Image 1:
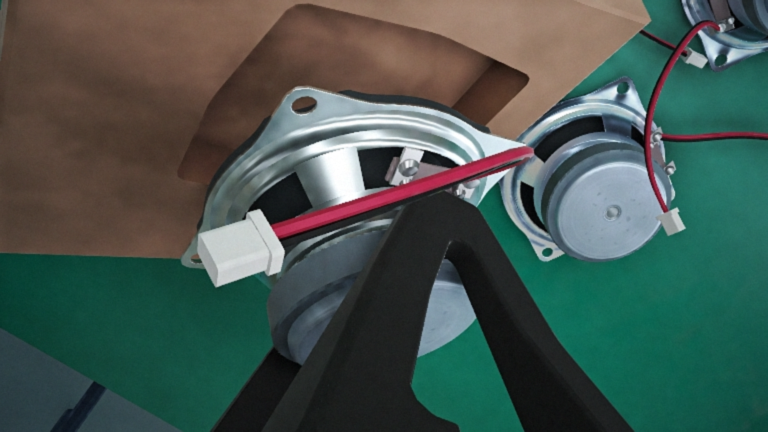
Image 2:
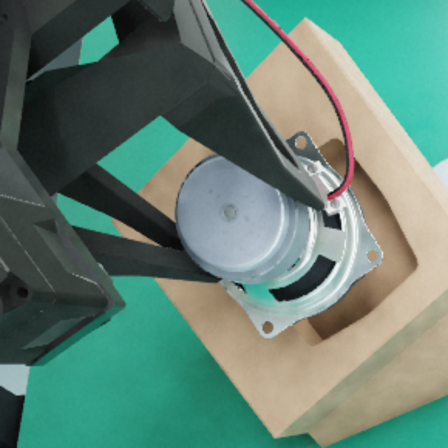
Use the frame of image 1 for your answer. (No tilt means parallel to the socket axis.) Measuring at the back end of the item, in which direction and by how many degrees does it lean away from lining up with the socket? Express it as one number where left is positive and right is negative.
-3°
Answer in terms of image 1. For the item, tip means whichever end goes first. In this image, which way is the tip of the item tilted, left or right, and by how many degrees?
Left, 3 degrees
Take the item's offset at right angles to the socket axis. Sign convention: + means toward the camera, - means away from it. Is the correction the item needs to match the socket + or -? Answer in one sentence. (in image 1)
The correction is +.
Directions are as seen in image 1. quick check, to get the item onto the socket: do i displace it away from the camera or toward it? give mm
toward the camera, 1.1 mm
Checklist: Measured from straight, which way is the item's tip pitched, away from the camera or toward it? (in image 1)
The tip is pitched 6° away from the camera.
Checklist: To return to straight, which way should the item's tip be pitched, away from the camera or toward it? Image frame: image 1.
The tip should be pitched 6° toward the camera.
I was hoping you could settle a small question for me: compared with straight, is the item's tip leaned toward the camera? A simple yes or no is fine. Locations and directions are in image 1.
No
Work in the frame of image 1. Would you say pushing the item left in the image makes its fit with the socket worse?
Yes
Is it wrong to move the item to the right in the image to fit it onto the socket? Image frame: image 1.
No
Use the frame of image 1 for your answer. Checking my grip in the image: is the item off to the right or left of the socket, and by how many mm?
Left, 3.4 mm
